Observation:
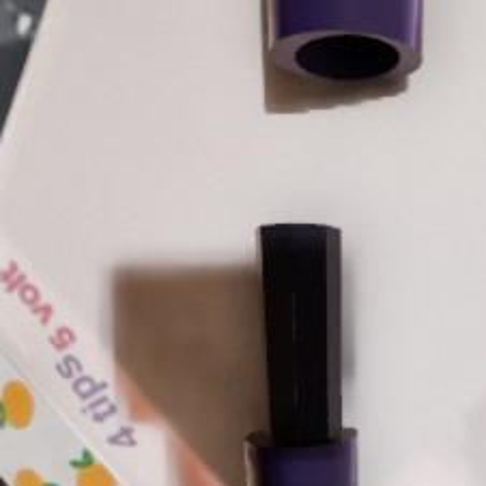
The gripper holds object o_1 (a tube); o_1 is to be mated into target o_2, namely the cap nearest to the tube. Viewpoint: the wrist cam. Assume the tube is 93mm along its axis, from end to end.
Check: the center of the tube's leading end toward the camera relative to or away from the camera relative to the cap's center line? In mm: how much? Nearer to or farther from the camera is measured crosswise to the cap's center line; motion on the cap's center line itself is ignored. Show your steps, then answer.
Leading end at [297, 229], cap at [347, 58]
Gap along the axis ≈ 20.9 mm
Pushed straight in, it lands at [293, 69]
Its miss has a component of 11.8 px away from the camera
Scale that way ≈ 3.02 px/mm
Offset = 11.8 / 3.02 = 3.9 mm
So: Away, 3.9 mm
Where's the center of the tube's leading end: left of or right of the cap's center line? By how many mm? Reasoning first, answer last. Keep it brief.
Leading end at [297, 229], cap at [347, 58]
Gap along the axis ≈ 20.9 mm
Pushed straight in, it lands at [293, 69]
Its miss has a component of 54.4 px left
Scale that way ≈ 7.1 px/mm
Offset = 54.4 / 7.1 = 7.7 mm
So: Left, 7.7 mm
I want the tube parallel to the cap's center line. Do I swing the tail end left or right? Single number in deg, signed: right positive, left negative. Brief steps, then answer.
Leading end at [297, 229]
30 mm back along its center line: [302, 414]
If it were straight, that would be at [303, 413]
The difference has a component of 0.4 px left
At about 5.6 px/mm, that's 0.4 / 5.6 = 0.1 mm
Its tail end leans asin(0.1 / 30) = 0° that way
So: 0
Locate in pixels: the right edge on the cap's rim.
[400, 59]
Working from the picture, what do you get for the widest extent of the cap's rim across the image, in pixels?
105 px
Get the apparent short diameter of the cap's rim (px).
46 px
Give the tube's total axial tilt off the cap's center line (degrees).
2 degrees
